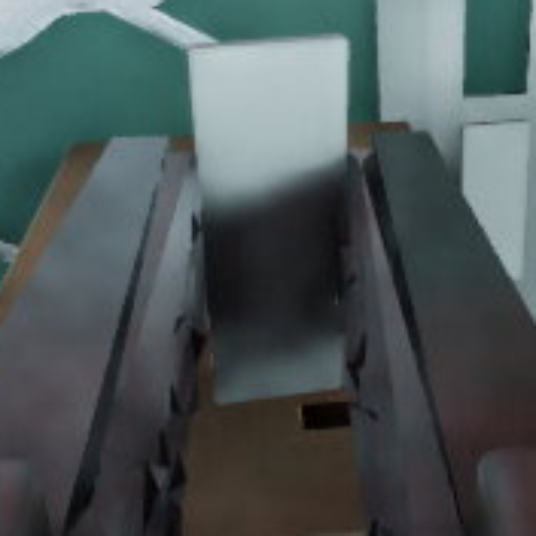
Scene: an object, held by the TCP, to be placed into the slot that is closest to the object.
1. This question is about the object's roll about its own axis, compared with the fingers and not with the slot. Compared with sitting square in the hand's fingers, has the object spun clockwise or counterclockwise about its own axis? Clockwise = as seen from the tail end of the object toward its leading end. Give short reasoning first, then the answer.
Across its leading end, its midline runs from (214, 400) to (340, 383)
Square in the fingers, that would run from (214, 393) to (342, 390)
So it's rolled about 10° counterclockwise
Answer: counterclockwise
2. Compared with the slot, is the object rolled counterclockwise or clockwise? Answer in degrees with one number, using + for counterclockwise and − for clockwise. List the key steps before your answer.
Across its leading end, its midline runs from (214, 400) to (340, 383)
Matched to the slot, that would run from (214, 394) to (342, 390)
So it's rolled about 9° counterclockwise
Answer: +9
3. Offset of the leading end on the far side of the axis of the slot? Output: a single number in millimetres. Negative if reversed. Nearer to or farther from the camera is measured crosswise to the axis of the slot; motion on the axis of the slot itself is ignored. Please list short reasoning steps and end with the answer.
Leading end at (278, 392), slot at (368, 412)
Gap along the axis ≈ 5.9 mm
Pushed straight in, it lands at (283, 442)
Its miss has a component of 24.9 px closer to the camera
Scale that way ≈ 7.21 px/mm
Offset = 24.9 / 7.21 = 3.5 mm
Answer: -3.5
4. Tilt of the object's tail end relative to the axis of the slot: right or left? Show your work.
Leading end at (278, 392)
30 mm back along its center line: (269, 68)
If it were straight, that would be at (246, 66)
The difference has a component of 22.7 px right
At about 13.84 px/mm, that's 22.7 / 13.84 = 1.6 mm
Its tail end leans asin(1.6 / 30) = 3° that way, so its leading end points left
Answer: right
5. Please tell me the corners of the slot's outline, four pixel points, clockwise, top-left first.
(297, 404), (435, 394), (442, 420), (298, 430)
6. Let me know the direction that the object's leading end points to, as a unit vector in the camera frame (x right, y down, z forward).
[0.01, 0.87, 0.50]
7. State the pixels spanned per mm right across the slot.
10.5
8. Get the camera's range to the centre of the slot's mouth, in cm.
8.6 cm
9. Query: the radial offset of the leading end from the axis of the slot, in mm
8.9 mm
